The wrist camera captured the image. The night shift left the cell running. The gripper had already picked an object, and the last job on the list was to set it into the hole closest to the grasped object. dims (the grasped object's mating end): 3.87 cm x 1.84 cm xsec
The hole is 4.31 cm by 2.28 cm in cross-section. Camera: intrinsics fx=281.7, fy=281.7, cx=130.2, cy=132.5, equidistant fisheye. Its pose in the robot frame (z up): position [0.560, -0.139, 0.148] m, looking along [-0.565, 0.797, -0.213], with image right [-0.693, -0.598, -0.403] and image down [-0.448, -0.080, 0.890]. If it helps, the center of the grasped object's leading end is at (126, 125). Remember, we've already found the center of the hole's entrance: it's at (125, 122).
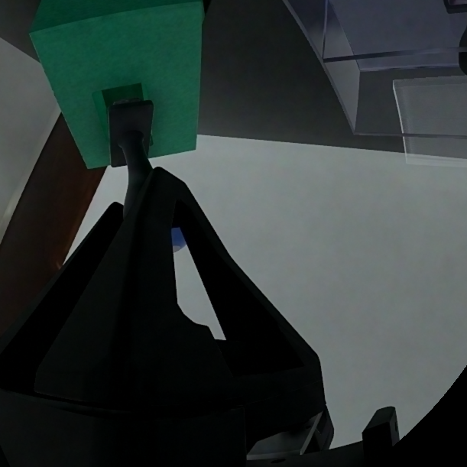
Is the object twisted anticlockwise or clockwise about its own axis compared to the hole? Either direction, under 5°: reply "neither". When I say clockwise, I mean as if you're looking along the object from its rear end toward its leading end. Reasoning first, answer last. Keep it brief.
Across its leading end, its midline runs from (113, 127) to (139, 123)
Matched to the hole, that would run from (113, 129) to (139, 122)
So it's rolled about 9° clockwise
Final answer: Clockwise
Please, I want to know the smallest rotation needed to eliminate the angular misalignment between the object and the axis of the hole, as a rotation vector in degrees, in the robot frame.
[-5, 3, 2]
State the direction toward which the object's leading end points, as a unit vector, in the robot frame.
[0.12, 0.71, -0.69]
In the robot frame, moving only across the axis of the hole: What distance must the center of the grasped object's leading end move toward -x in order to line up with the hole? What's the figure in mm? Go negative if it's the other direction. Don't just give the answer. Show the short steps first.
Move to the right ≈ 0.0 mm, along [-0.63, -0.57, -0.53]
Move further from the camera ≈ -0.2 mm, along [-0.78, 0.50, 0.38]
x: 0.0 × -0.63 + -0.2 × -0.78 = 0.2 mm
Final answer: -0.2
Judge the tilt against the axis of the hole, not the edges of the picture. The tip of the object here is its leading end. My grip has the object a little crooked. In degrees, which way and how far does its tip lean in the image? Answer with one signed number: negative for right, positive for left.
6°
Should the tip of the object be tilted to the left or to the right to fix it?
The tip should be tilted to the right.
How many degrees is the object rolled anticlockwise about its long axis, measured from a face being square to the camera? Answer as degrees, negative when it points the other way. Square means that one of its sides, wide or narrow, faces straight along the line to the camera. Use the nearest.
-12
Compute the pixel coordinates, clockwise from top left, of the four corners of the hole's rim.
(90, 92), (145, 82), (153, 145), (110, 153)
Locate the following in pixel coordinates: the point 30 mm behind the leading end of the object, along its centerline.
(143, 180)
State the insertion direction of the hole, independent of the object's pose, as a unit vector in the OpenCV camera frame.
[-0.12, -0.75, 0.65]
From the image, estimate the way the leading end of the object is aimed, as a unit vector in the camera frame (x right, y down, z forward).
[-0.23, -0.73, 0.65]
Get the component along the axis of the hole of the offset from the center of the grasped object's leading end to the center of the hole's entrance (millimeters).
2.3 mm
